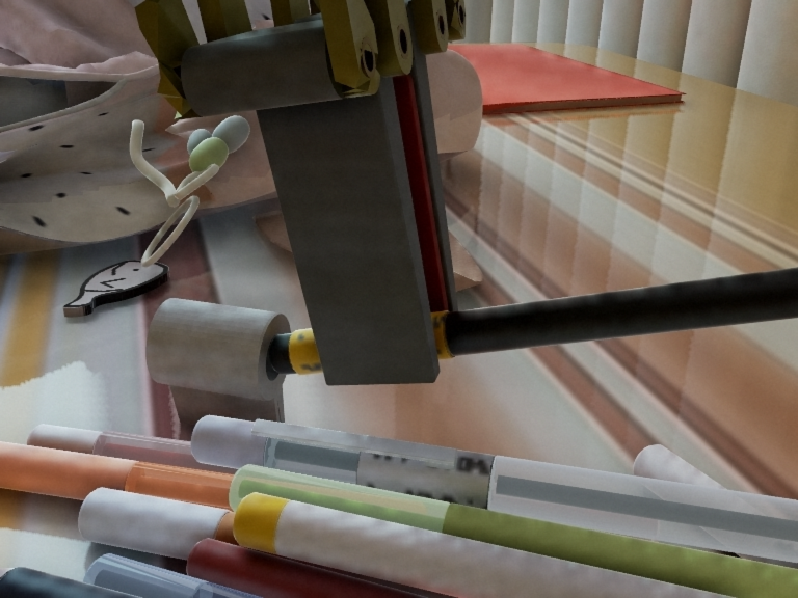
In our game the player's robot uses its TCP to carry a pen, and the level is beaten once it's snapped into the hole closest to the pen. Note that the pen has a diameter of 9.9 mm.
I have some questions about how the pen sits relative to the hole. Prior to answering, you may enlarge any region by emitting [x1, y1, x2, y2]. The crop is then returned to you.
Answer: [220, 300, 330, 410]
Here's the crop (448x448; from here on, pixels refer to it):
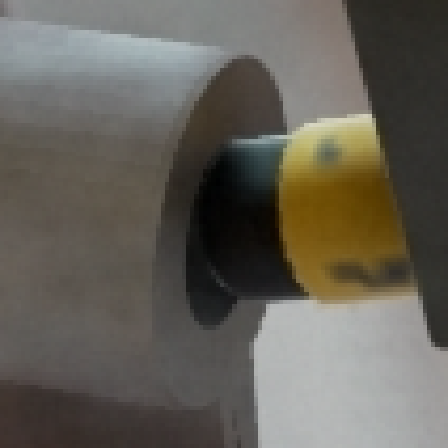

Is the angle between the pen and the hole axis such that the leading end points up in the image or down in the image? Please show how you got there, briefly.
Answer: Leading end at (229, 225)
10 mm back along its center line: (395, 205)
If it were straight, that would be at (402, 252)
The difference has a component of 45.0 px up in the image
At about 18.7 px/mm, that's 45.0 / 18.7 = 2.4 mm
Its back end leans asin(2.4 / 10) = 14° that way, so its leading end points down in the image
=> down

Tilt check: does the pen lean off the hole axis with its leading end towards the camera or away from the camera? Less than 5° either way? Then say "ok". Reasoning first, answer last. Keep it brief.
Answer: If it were straight, the pen would be seen about 70° from end-on
It's seen about 62° from end-on
Its back end leans 70 - 62 = 8° towards the camera, so its leading end points away from the camera
=> away

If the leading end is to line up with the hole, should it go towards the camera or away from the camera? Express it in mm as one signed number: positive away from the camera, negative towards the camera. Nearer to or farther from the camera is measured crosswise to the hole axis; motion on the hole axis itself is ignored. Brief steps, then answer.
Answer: Leading end at (229, 225), hole at (223, 231)
Gap along the axis ≈ 1.3 mm
Pushed straight in, it lands at (206, 222)
Its miss has a component of 18.5 px towards the camera
Scale that way ≈ 6.47 px/mm
Offset = 18.5 / 6.47 = 2.9 mm
=> 2.9

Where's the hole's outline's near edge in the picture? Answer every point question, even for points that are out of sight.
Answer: (188, 226)

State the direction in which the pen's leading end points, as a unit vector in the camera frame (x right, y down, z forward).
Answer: [-0.94, 0.13, 0.33]
